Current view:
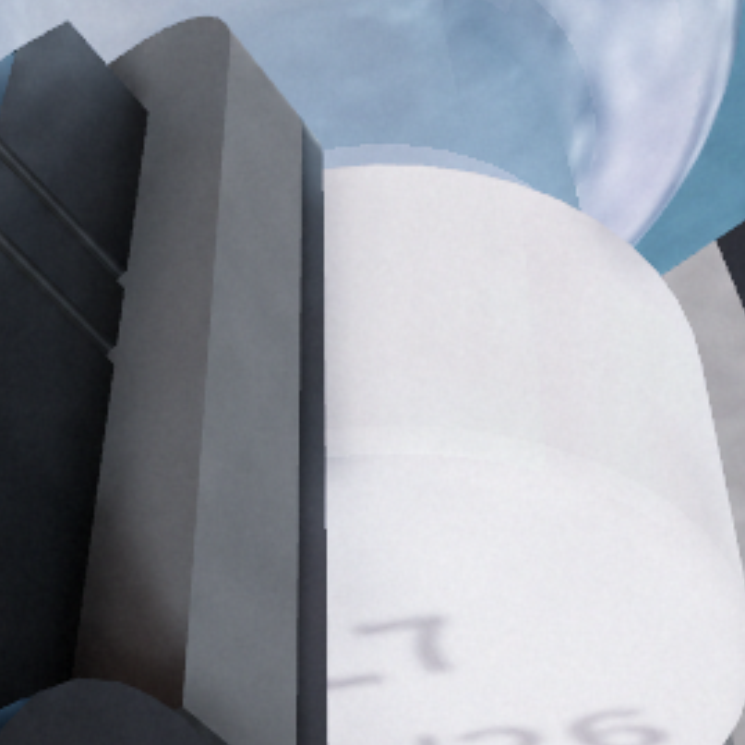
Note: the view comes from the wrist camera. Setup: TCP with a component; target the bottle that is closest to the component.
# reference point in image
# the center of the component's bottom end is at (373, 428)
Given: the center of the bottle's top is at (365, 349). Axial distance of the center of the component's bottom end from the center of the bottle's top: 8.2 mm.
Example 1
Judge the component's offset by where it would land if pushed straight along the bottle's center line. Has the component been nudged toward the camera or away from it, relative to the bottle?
Toward it
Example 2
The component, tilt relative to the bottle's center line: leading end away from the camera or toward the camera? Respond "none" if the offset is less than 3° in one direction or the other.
none
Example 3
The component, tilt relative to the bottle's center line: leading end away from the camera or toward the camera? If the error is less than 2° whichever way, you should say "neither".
neither
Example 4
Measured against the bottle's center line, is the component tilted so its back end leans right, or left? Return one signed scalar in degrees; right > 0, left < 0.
-3
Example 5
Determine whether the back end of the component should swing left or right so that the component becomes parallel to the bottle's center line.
Right
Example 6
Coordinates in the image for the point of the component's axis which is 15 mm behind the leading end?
(385, 668)
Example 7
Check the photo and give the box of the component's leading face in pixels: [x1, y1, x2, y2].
[52, 161, 701, 627]
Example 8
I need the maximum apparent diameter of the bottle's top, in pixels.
480 px
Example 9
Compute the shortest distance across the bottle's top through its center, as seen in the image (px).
367 px
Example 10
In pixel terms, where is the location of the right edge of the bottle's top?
(606, 316)
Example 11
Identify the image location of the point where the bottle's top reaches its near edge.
(338, 146)
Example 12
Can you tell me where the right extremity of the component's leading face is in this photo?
(701, 397)
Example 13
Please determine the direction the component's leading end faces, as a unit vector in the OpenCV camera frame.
[0.02, -0.71, 0.70]
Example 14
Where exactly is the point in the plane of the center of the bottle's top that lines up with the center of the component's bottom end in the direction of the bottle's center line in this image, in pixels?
(360, 324)
